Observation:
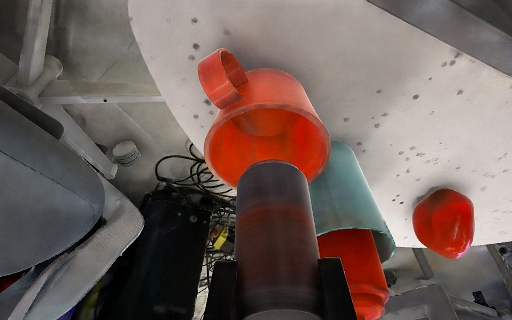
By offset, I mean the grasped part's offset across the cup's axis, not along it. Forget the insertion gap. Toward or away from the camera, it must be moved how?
Away from the camera
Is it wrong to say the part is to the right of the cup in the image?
No
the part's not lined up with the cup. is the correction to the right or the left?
to the left
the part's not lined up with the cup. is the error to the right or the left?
to the right
